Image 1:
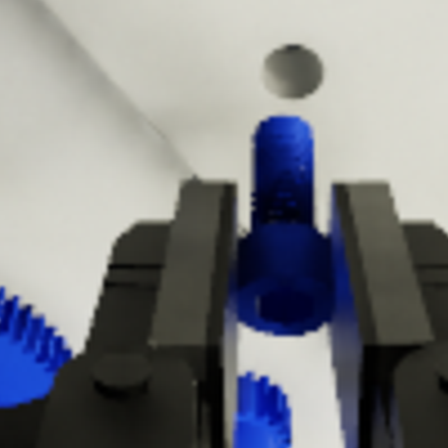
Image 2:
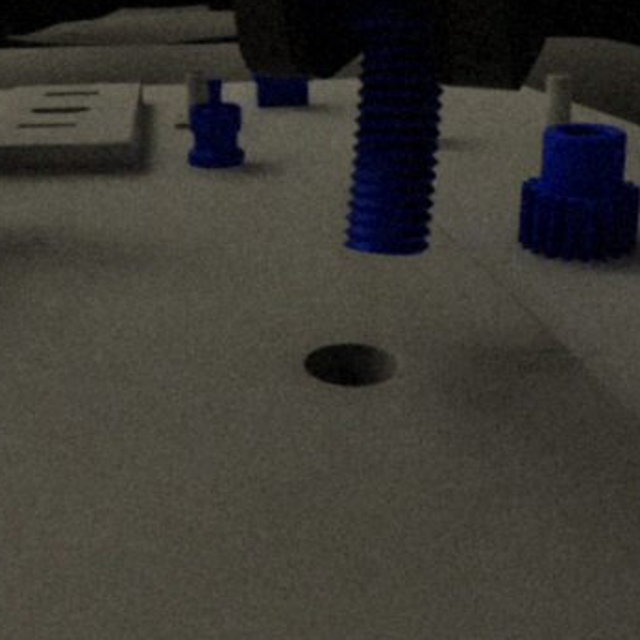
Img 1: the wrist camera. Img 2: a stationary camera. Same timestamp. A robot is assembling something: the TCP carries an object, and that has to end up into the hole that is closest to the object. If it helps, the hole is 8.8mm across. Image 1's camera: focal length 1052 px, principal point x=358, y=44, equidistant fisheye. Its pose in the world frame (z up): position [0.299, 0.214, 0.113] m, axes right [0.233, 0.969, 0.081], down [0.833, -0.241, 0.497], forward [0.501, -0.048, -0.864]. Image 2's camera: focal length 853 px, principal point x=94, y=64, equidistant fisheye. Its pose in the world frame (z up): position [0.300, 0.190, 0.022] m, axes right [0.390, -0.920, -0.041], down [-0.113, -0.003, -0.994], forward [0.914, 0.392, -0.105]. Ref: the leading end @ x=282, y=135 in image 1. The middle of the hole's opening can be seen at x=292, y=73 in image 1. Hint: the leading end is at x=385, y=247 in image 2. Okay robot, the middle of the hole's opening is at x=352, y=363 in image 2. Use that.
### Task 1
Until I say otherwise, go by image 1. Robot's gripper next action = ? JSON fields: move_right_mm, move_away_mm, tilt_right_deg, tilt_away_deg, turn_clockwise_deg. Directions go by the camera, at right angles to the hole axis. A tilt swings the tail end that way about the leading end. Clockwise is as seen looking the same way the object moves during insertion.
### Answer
{"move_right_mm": 1.6, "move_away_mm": -3.1, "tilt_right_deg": 1, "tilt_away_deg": -11, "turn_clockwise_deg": 0}
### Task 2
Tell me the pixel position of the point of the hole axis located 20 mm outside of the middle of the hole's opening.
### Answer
x=296, y=155
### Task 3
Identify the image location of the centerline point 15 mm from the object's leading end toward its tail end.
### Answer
x=283, y=220
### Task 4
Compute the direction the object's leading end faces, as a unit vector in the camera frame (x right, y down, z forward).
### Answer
[-0.06, -0.65, 0.76]
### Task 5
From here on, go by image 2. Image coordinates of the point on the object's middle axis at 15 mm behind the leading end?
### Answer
x=400, y=86
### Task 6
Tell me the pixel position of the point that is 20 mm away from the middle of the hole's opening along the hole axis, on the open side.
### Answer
x=360, y=157
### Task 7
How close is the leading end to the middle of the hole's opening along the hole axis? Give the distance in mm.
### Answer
11 mm
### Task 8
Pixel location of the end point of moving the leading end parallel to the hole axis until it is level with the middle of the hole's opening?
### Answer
x=379, y=352
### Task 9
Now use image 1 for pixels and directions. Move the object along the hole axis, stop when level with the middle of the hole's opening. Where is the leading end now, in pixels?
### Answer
x=281, y=92
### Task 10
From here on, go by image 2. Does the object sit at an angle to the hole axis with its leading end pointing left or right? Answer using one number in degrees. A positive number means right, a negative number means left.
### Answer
-4
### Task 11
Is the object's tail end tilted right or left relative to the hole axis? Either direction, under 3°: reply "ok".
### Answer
right
